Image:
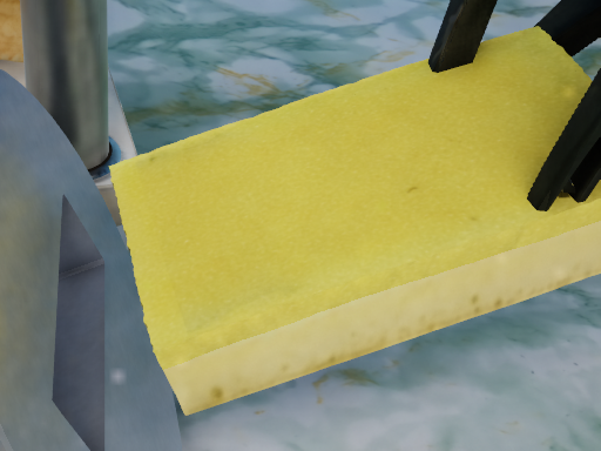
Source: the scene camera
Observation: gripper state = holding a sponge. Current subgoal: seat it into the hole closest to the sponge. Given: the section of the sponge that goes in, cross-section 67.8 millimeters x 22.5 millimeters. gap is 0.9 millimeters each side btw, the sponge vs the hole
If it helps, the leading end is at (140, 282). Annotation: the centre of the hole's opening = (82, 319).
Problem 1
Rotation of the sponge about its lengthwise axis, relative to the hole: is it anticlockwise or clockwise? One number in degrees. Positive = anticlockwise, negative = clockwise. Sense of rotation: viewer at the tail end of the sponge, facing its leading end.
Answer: 1
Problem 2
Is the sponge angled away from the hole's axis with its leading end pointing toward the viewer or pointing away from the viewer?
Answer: Toward
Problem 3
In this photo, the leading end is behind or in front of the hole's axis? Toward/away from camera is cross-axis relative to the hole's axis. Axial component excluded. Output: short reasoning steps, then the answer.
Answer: Leading end at (140, 282), hole at (82, 319)
Gap along the axis ≈ 16.4 mm
Pushed straight in, it lands at (73, 305)
Its miss has a component of 3.4 px toward the viewer
Scale that way ≈ 1.39 px/mm
Offset = 3.4 / 1.39 = 2.4 mm
Final answer: In front
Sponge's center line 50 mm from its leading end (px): (347, 212)
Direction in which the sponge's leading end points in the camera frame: [-0.94, 0.32, -0.09]
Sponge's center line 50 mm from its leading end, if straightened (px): (348, 208)
